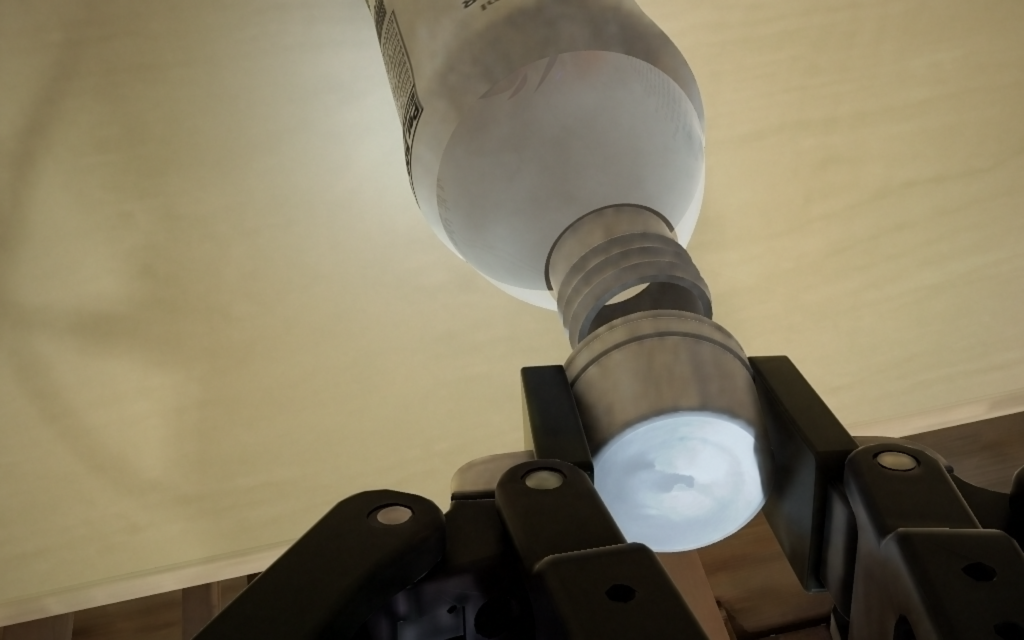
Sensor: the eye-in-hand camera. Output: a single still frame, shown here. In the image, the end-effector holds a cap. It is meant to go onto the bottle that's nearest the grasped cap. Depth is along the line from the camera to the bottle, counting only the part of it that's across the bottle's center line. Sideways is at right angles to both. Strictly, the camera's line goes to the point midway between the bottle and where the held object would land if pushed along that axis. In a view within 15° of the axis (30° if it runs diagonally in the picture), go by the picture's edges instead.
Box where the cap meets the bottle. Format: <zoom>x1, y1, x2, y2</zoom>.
<zoom>470, 190, 870, 590</zoom>
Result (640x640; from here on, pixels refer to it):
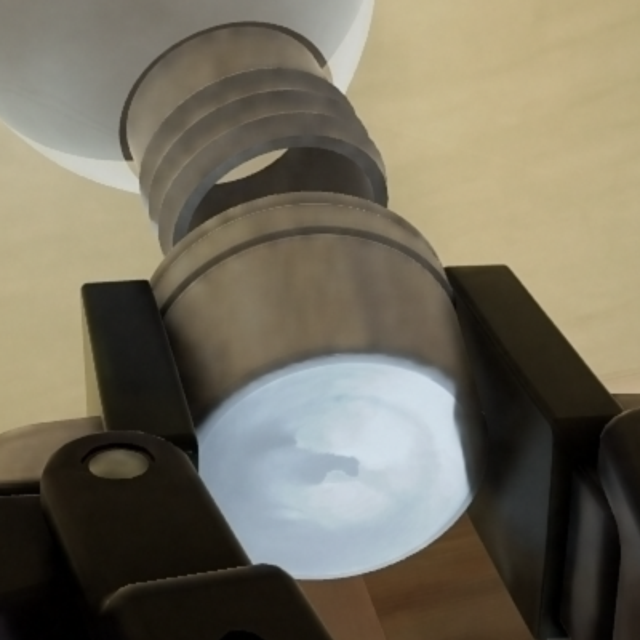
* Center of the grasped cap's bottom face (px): [292, 319]
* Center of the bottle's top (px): [281, 225]
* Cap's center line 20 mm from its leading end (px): [328, 450]
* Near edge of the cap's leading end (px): [238, 202]
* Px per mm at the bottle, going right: 9.0
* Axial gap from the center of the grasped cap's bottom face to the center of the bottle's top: 13.9 mm
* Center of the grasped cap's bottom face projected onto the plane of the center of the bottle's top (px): [252, 235]
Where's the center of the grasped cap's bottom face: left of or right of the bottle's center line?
Left
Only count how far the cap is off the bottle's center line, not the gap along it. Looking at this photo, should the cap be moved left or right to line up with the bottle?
It should be moved right.
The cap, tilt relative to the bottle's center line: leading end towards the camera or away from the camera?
Away
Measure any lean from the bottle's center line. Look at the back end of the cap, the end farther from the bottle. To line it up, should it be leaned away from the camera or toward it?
Away
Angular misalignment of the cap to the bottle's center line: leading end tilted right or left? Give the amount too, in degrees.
Right, 5.8 deg
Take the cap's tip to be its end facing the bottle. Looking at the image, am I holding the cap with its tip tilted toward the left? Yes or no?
No
